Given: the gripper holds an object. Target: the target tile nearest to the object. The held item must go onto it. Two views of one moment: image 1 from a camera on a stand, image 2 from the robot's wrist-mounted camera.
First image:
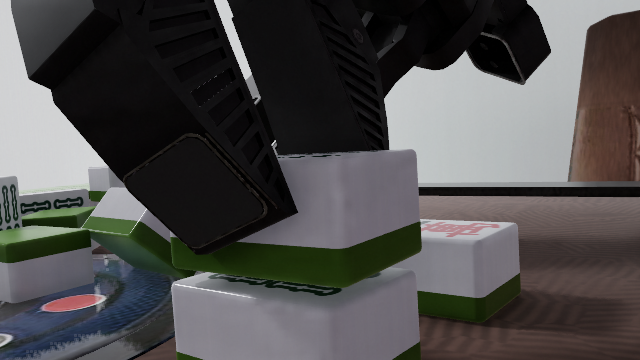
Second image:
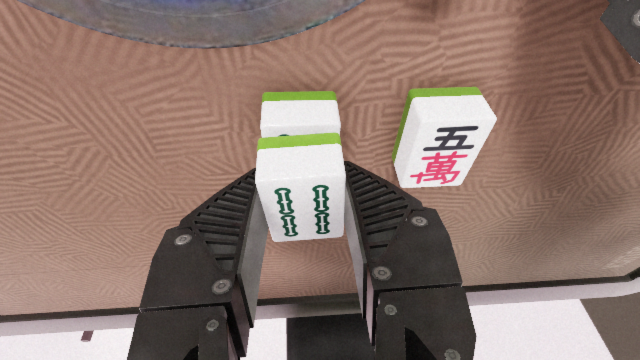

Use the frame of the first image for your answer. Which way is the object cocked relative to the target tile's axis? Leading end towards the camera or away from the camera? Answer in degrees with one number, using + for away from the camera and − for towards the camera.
0
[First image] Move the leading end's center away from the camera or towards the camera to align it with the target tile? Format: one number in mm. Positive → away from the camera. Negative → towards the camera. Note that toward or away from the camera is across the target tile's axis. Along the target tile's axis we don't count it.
1
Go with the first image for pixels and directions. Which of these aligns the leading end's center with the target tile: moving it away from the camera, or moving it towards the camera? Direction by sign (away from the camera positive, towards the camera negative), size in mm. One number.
1
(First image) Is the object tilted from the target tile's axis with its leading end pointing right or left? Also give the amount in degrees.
0 degrees
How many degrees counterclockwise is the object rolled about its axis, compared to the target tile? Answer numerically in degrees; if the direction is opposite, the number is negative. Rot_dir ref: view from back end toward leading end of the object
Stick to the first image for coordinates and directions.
4
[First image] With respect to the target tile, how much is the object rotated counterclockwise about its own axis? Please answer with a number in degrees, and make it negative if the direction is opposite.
4
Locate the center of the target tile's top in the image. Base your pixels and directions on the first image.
(291, 275)
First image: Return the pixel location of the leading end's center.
(297, 261)
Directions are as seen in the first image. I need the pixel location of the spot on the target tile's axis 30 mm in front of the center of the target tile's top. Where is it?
(282, 150)
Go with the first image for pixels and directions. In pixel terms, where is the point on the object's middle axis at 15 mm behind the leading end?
(293, 198)
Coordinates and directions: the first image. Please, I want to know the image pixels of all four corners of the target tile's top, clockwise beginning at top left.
(166, 281), (268, 252), (420, 268), (327, 309)
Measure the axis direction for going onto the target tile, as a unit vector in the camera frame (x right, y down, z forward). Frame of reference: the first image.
[0.06, 1.00, 0.07]
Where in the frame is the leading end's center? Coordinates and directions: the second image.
(302, 170)
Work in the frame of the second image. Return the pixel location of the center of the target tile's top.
(301, 163)
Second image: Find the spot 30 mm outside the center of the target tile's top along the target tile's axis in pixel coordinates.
(303, 214)
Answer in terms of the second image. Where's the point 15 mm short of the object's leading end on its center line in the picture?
(303, 195)
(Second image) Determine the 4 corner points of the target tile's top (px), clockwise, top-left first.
(259, 125), (341, 123), (334, 192), (269, 194)
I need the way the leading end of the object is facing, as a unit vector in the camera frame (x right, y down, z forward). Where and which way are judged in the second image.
[-0.07, -0.77, 0.63]
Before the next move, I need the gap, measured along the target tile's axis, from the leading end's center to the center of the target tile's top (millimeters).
3 mm
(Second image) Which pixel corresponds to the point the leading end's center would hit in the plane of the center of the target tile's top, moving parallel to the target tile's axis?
(302, 165)
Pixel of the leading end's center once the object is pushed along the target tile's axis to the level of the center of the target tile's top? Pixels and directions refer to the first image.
(298, 275)
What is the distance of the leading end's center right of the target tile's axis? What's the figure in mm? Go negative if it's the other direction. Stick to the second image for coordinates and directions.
0
